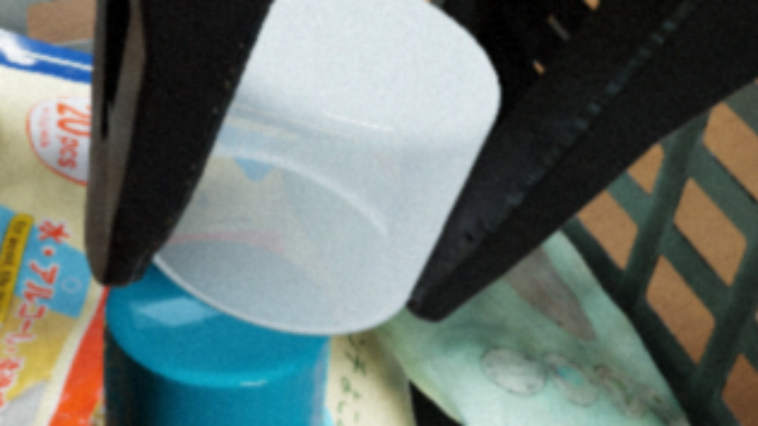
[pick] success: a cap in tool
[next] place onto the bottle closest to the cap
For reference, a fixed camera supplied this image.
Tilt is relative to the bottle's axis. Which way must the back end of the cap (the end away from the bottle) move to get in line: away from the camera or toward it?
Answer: Toward it
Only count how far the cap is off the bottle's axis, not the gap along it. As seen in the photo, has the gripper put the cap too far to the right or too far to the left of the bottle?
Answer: It has put it too far to the right.
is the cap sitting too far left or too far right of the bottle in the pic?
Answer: too far right
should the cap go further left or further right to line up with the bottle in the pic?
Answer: further left
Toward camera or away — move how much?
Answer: 1.0 mm toward the camera.
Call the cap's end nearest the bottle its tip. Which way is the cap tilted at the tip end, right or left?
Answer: Left
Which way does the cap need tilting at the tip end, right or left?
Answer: Right
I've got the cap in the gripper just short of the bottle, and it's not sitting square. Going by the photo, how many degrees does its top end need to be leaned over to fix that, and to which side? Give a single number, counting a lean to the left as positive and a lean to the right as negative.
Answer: 14°
